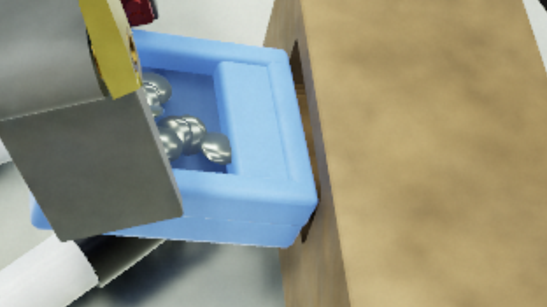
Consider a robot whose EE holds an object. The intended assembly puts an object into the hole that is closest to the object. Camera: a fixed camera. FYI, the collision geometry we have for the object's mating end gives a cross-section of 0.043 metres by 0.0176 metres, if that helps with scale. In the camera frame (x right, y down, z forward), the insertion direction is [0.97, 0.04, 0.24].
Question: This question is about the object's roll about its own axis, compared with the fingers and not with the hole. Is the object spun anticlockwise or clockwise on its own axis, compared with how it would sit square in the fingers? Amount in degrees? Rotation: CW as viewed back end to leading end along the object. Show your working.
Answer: Across its leading end, its midline runs from (276, 74) to (307, 228)
Square in the fingers, that would run from (276, 75) to (307, 227)
So it's rolled about 1° clockwise
=> 1° clockwise
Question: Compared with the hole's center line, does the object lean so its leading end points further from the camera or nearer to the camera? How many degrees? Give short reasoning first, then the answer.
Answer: If it were straight, the object would be seen about 77° from end-on
It's seen about 70° from end-on
Its back end leans 77 - 70 = 7° nearer to the camera, so its leading end points further from the camera
=> 7° further
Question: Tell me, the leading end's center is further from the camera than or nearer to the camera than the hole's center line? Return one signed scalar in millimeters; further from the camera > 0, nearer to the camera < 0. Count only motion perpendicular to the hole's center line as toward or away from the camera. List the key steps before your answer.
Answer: Leading end at (291, 147), hole at (299, 138)
Gap along the axis ≈ 2.7 mm
Pushed straight in, it lands at (303, 147)
Its miss has a component of 4.0 px nearer to the camera
Scale that way ≈ 1.08 px/mm
Offset = 4.0 / 1.08 = 3.7 mm
=> -3.7
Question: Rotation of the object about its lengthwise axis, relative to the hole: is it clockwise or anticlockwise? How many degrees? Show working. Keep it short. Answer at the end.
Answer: Across its leading end, its midline runs from (276, 74) to (307, 228)
Matched to the hole, that would run from (277, 72) to (306, 230)
So it's rolled about 1° anticlockwise
=> 1° anticlockwise
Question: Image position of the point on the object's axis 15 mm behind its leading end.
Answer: (223, 139)
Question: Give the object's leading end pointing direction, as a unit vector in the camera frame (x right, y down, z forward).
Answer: [0.93, 0.10, 0.36]
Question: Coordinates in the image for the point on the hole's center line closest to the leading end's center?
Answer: (287, 138)
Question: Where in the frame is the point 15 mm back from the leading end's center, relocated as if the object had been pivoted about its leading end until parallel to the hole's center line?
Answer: (221, 144)
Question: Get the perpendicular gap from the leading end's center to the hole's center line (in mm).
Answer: 4.2
